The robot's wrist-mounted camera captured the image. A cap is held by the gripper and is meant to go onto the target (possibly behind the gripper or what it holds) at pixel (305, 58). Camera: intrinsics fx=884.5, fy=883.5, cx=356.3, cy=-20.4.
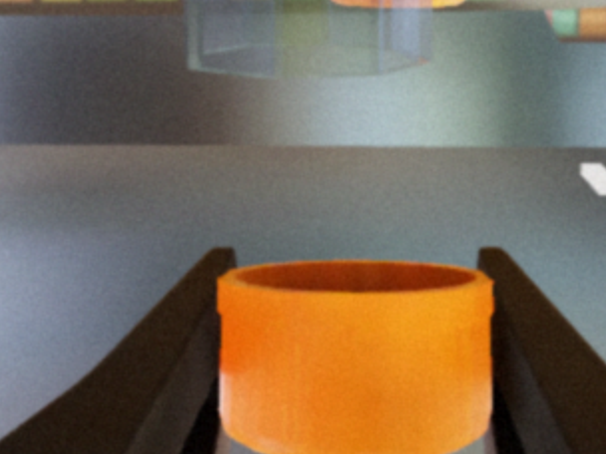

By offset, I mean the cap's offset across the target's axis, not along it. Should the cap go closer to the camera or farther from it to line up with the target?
Closer
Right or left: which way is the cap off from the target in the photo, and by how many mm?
Right, 5.6 mm
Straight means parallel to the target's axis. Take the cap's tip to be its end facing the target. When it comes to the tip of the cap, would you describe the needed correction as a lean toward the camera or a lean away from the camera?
Toward
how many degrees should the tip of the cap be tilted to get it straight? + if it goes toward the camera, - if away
+15°
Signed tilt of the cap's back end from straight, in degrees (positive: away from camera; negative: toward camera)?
-15°
